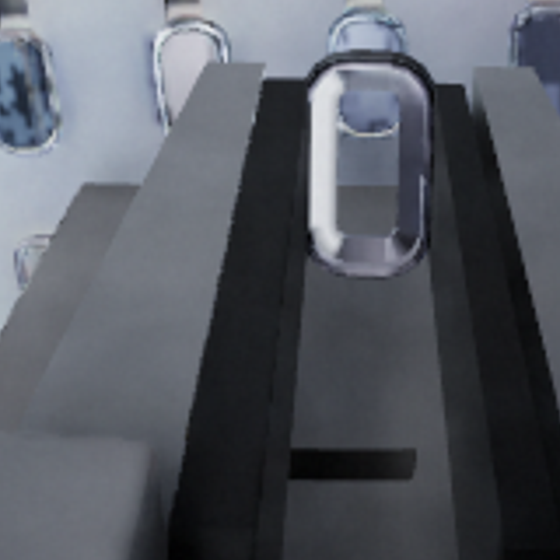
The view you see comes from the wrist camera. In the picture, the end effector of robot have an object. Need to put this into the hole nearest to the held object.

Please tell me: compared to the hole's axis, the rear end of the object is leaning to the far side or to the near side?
far side
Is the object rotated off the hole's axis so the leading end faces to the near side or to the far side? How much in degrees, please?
9.2° to the near side
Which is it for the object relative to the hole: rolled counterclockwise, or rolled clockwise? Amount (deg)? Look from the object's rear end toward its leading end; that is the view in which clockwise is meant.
0.9° clockwise
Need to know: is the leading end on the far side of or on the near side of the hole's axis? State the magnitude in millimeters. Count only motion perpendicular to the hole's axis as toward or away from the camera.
0 mm
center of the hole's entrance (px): (344, 464)
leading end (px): (365, 277)
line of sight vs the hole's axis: 53.0°
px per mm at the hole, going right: 13.1
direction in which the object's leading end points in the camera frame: [-0.02, 0.98, 0.19]
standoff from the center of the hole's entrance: 16 mm
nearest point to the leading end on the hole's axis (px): (342, 277)
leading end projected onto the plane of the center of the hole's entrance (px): (365, 465)
